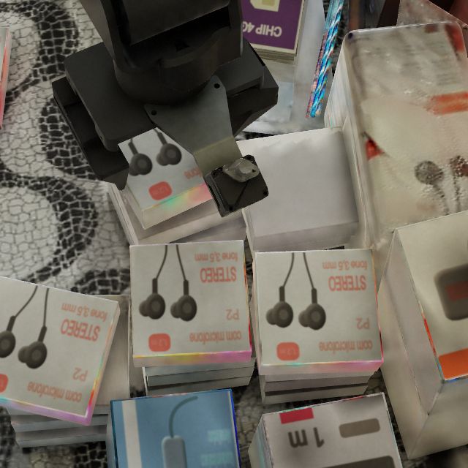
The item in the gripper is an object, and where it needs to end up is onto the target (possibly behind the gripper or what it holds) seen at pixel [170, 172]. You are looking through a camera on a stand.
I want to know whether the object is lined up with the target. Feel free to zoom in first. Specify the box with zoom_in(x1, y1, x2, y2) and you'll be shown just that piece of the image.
zoom_in(60, 0, 330, 270)
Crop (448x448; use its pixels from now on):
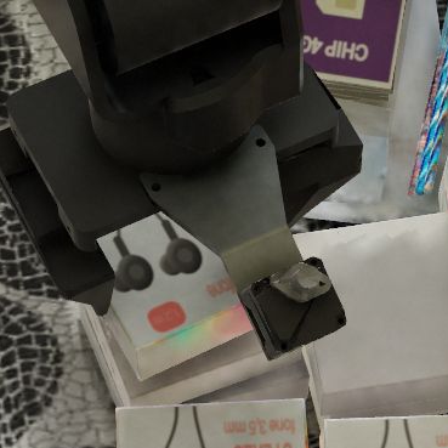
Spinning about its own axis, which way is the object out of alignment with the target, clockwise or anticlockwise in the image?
It's out anticlockwise.
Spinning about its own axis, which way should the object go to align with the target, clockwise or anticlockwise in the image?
It should go clockwise.
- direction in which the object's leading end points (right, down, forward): [0.00, 0.49, 0.87]
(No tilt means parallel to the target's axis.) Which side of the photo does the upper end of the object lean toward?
The left.
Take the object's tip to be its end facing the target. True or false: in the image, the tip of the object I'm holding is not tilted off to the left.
True
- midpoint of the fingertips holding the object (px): (184, 263)
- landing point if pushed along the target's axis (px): (183, 285)
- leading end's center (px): (183, 271)
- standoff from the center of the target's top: 12.7 mm
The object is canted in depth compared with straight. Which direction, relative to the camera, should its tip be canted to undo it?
Away from the camera
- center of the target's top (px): (183, 285)
